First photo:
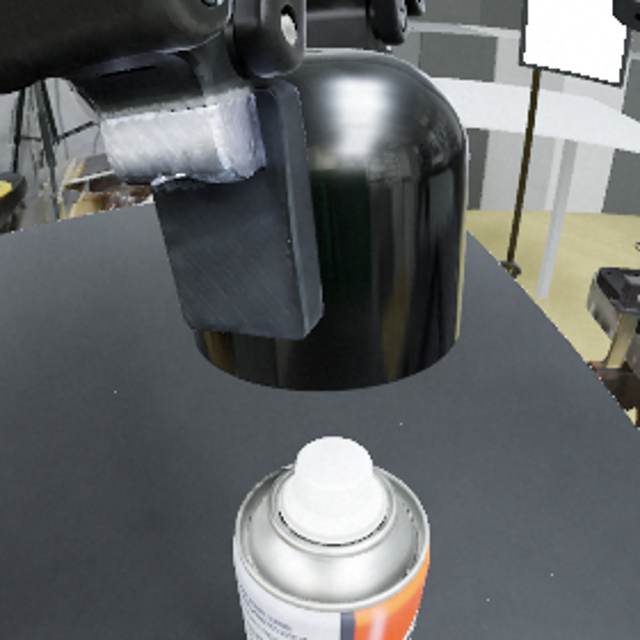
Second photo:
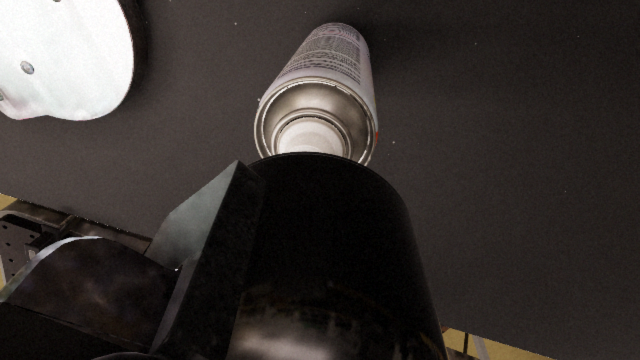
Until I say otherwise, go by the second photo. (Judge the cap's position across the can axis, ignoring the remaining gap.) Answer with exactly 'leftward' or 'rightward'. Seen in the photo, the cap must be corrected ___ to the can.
leftward
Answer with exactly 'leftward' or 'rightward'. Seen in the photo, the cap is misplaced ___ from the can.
rightward
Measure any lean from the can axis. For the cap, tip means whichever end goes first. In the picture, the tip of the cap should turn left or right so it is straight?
right
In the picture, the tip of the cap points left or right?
left
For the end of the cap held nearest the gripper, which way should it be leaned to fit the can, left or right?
left
